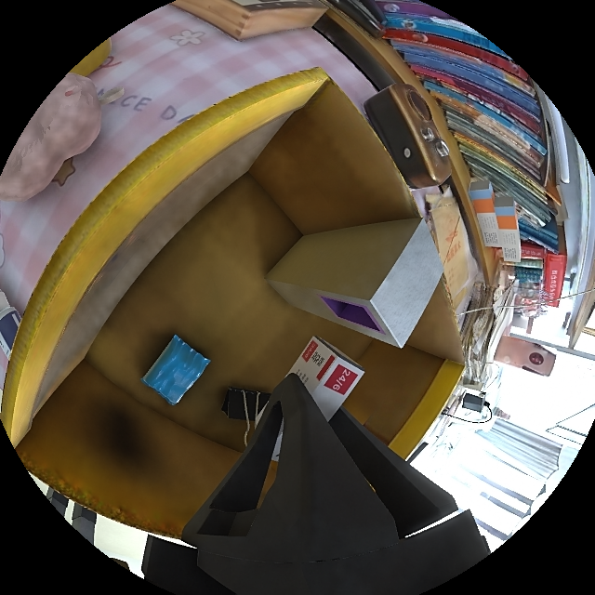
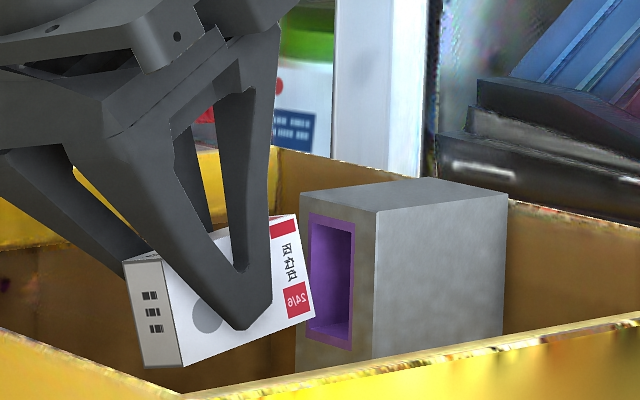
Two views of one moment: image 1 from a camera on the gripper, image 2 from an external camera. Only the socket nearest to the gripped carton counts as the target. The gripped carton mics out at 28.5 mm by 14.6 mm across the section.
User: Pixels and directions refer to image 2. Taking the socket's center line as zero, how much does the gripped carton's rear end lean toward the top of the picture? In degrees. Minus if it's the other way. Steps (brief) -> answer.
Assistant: Leading end at x=288, y=265
50 mm back along its center line: x=162, y=310
If it were straight, that would be at x=138, y=288
The difference has a component of 25.2 px toward the bottom of the picture
At about 3.9 px/mm, that's 25.2 / 3.9 = 6.5 mm
Its rear end leans asin(6.5 / 50) = 7° that way, so its leading end points toward the top of the picture
Answer: -7
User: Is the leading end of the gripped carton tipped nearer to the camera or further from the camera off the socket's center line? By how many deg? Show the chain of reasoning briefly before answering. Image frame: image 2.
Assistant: Leading end at x=288, y=265
50 mm back along its center line: x=162, y=310
If it were straight, that would be at x=138, y=288
The difference has a component of 16.6 px nearer to the camera
At about 2.26 px/mm, that's 16.6 / 2.26 = 7.3 mm
Its rear end leans asin(7.3 / 50) = 8° that way, so its leading end points further from the camera
Answer: 8° further
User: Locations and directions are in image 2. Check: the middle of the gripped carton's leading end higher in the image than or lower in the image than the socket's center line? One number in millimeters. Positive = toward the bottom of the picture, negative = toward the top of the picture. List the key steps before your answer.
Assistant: Leading end at x=288, y=265, socket at x=329, y=281
Gap along the axis ≈ 17.4 mm
Pushed straight in, it lands at x=336, y=258
Its miss has a component of 21.5 px toward the top of the picture
Scale that way ≈ 3.6 px/mm
Offset = 21.5 / 3.6 = 6.0 mm
Answer: -6.0
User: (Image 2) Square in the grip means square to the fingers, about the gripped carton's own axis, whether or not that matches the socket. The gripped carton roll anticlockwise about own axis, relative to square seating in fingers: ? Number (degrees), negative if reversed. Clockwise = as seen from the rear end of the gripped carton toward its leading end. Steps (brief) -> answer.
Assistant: Across its leading end, its midline runs from x=277, y=214 to x=298, y=316
Square in the fingers, that would run from x=278, y=214 to x=297, y=316
So it's rolled about 1° anticlockwise
Answer: 1
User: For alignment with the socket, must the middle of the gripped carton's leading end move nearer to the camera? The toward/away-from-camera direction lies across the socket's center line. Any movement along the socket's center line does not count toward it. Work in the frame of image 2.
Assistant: no
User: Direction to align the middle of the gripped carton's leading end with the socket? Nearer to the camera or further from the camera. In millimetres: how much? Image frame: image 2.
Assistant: 4.2 mm further
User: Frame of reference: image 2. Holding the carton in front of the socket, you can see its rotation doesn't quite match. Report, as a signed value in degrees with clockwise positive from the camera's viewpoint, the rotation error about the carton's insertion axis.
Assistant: -12 degrees
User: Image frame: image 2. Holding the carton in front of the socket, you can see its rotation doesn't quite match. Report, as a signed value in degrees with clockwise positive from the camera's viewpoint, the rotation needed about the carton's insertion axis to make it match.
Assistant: +12 degrees
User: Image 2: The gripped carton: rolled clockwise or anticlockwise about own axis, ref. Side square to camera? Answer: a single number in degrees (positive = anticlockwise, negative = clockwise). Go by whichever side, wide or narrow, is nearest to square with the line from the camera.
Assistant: -11
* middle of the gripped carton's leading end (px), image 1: x=338, y=350
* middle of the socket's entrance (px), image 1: x=348, y=312
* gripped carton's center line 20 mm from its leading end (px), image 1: x=312, y=388
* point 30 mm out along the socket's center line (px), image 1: x=308, y=364
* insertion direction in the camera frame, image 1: [0.63, -0.74, 0.21]
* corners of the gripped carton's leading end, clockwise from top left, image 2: x=258, y=216, x=297, y=212, x=318, y=315, x=278, y=317
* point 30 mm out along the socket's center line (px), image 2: x=245, y=294
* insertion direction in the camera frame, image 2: [0.76, -0.10, 0.64]
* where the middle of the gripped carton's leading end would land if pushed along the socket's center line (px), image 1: x=361, y=319
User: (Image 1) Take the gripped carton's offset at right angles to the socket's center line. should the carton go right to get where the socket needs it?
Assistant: no
